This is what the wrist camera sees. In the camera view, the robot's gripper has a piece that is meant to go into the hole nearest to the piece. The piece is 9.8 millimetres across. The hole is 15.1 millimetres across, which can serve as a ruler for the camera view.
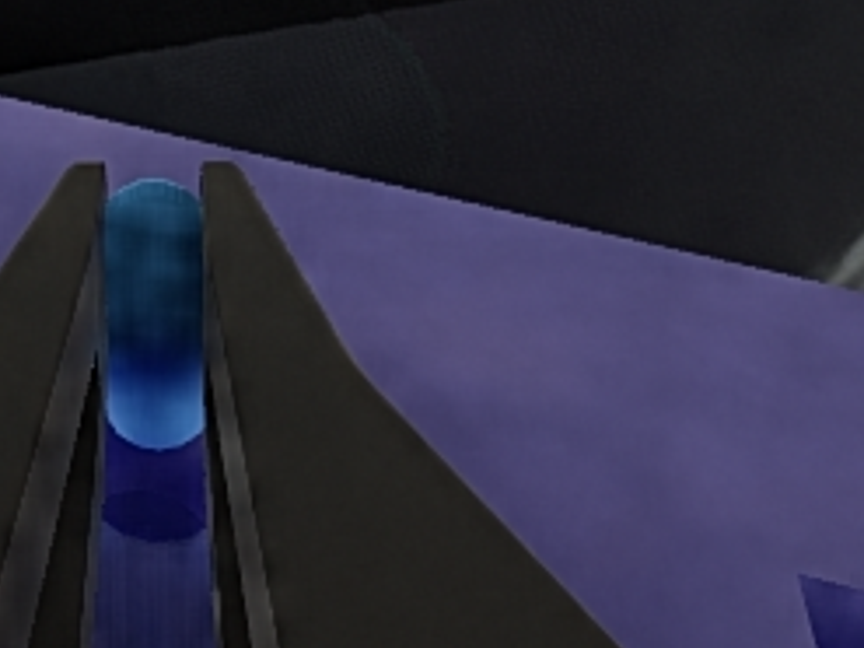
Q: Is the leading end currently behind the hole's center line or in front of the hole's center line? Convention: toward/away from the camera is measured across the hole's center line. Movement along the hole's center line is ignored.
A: Behind
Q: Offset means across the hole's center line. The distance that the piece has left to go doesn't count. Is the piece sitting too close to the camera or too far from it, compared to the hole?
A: Too far
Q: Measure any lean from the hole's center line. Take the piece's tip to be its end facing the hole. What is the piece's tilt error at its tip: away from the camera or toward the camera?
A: The tip is off by 1.8° away from the camera.
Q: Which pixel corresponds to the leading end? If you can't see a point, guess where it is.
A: x=160, y=411
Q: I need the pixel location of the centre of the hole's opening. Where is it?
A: x=156, y=458
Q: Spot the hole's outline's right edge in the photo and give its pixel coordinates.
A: x=240, y=473
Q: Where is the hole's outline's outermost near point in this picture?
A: x=145, y=541
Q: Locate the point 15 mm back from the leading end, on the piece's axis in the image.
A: x=155, y=294
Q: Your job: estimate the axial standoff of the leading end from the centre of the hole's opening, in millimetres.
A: 2.4 mm
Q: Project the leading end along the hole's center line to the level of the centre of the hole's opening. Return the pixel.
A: x=158, y=429
